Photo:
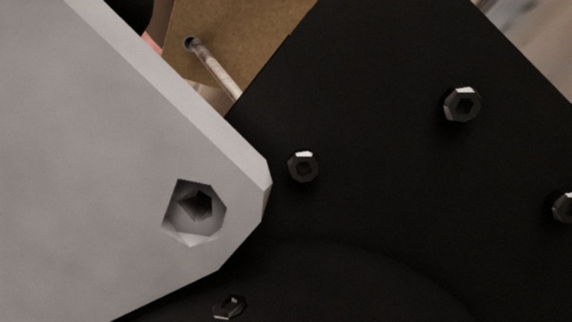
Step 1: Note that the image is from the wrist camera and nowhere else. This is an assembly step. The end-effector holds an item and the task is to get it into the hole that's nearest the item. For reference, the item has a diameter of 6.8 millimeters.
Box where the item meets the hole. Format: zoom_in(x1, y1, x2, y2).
zoom_in(140, 10, 240, 110)
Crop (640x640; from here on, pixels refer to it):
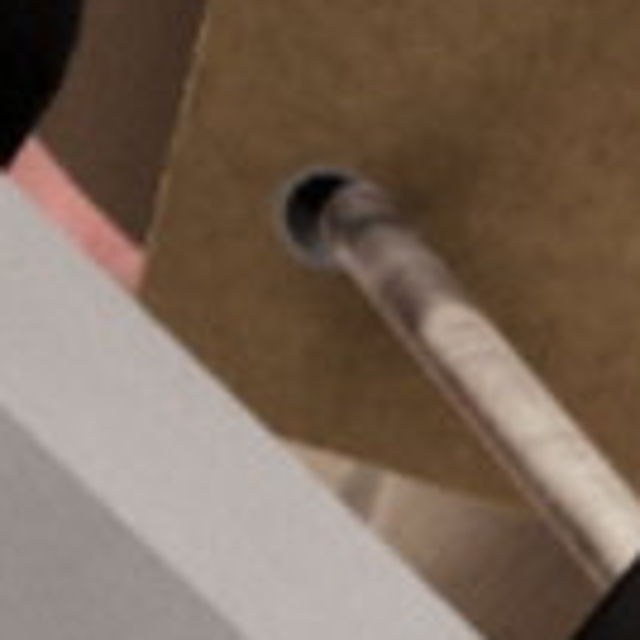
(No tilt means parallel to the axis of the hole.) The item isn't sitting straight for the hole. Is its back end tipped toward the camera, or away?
Away
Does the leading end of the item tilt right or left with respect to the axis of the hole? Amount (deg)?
25.4 degrees left
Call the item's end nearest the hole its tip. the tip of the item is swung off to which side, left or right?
left
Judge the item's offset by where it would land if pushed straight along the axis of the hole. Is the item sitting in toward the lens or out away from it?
in
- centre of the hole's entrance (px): (331, 218)
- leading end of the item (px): (354, 219)
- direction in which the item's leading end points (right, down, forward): [-0.53, -0.66, 0.53]
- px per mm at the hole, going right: 11.4
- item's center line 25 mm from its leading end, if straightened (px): (343, 323)
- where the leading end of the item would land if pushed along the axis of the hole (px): (356, 208)
